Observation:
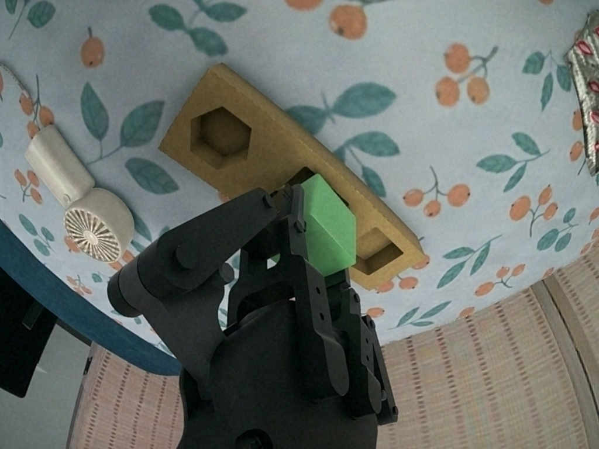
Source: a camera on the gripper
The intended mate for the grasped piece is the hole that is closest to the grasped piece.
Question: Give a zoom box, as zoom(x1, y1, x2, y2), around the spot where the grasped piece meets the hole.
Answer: zoom(240, 80, 420, 260)
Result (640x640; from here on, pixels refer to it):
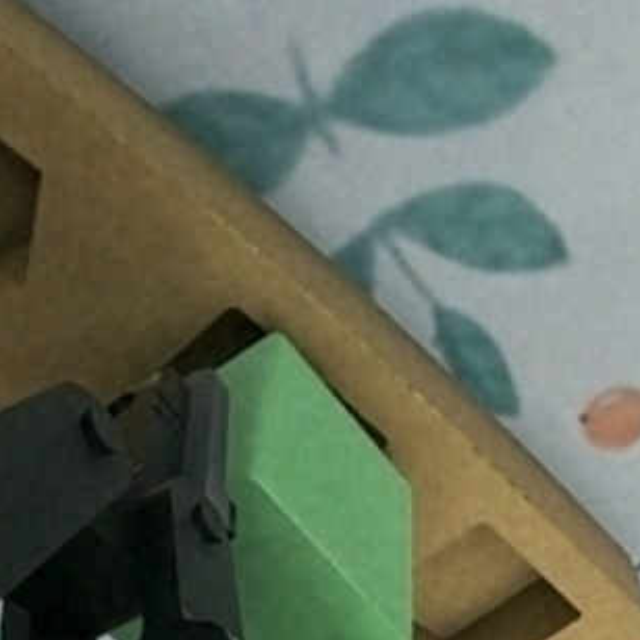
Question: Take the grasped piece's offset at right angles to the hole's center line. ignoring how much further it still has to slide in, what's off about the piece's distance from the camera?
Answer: it's too far
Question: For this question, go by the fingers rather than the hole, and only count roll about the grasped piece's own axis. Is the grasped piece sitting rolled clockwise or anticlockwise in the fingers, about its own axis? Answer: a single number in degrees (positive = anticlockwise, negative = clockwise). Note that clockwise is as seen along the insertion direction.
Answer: 7
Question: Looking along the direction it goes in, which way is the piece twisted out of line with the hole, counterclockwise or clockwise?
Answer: It's twisted 6° clockwise out of line.
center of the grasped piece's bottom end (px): (260, 463)
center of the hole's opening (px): (235, 443)
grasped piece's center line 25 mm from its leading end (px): (241, 561)
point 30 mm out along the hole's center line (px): (235, 562)
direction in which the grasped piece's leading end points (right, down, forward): [0.15, -0.63, 0.76]
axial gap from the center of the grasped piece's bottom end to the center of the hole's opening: 5 mm
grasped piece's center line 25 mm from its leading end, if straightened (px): (264, 564)
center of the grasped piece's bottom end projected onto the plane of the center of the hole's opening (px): (260, 446)
